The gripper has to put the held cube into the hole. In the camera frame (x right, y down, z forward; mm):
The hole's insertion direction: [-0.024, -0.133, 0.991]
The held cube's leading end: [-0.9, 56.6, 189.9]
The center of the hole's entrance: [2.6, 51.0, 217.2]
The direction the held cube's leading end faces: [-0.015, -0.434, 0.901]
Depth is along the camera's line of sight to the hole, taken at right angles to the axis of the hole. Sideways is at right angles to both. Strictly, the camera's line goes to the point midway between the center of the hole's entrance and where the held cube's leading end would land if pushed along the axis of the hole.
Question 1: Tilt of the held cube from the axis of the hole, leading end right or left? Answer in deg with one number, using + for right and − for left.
1.7
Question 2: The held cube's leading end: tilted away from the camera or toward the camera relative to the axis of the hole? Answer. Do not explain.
toward
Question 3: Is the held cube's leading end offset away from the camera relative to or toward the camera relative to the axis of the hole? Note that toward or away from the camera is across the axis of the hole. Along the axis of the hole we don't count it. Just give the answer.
away
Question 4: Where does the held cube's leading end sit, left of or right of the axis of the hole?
left
